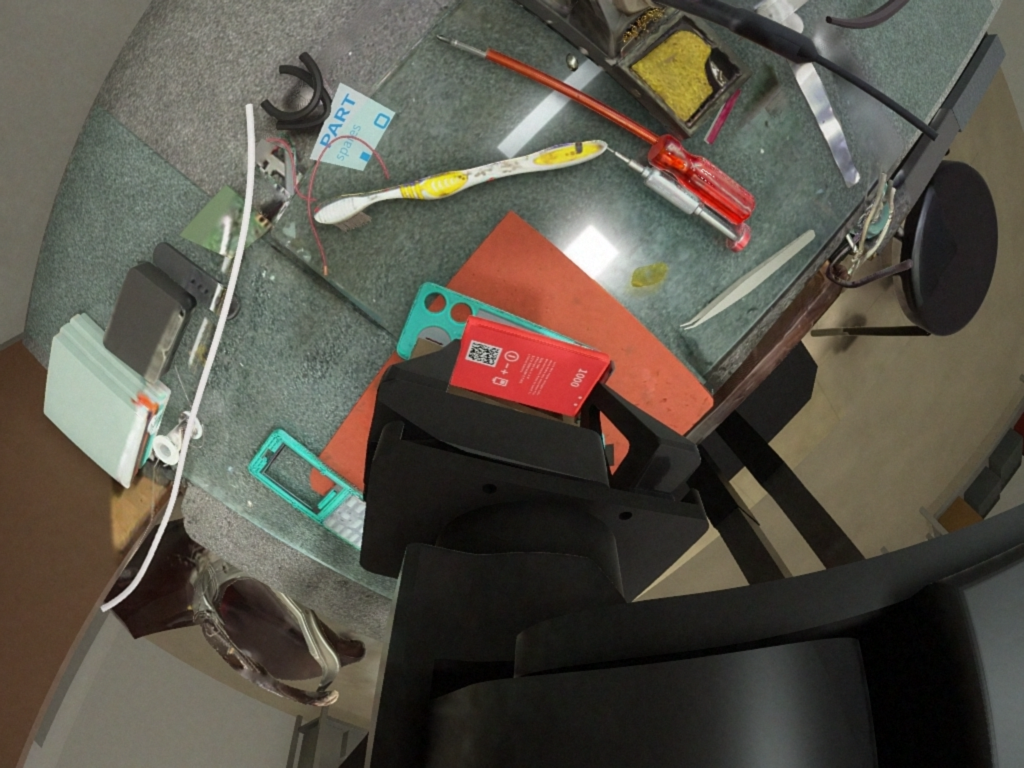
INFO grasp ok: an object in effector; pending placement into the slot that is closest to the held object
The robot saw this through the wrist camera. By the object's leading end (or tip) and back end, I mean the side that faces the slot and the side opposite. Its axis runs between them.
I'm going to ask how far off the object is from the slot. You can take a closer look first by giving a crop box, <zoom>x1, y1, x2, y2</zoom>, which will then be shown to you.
<zoom>370, 270, 650, 550</zoom>
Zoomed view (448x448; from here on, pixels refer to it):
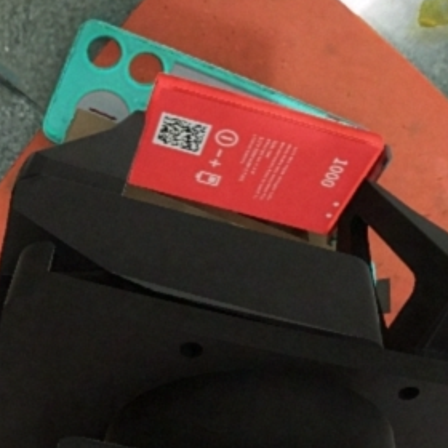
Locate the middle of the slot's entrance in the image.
(212,193)
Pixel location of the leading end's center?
(231,208)
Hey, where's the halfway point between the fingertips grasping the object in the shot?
(246,159)
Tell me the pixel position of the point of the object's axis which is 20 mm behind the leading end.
(252,165)
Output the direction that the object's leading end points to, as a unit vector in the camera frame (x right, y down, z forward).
[-0.30, 0.65, 0.70]
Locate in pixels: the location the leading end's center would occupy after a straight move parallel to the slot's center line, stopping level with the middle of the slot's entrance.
(225,217)
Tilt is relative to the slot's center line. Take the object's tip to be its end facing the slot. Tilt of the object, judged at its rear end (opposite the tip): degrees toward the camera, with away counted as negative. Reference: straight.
9°
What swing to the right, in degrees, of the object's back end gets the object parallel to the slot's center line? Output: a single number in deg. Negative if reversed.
4
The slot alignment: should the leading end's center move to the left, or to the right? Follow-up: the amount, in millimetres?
7.5 mm left
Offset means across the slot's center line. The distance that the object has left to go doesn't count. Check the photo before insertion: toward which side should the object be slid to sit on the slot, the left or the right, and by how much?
The left, 7.5 mm
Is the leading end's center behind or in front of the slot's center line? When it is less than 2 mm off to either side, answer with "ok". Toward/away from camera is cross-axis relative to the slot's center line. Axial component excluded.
in front
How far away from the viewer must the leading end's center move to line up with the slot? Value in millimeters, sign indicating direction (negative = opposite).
7.3
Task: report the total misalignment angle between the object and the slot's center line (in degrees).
10
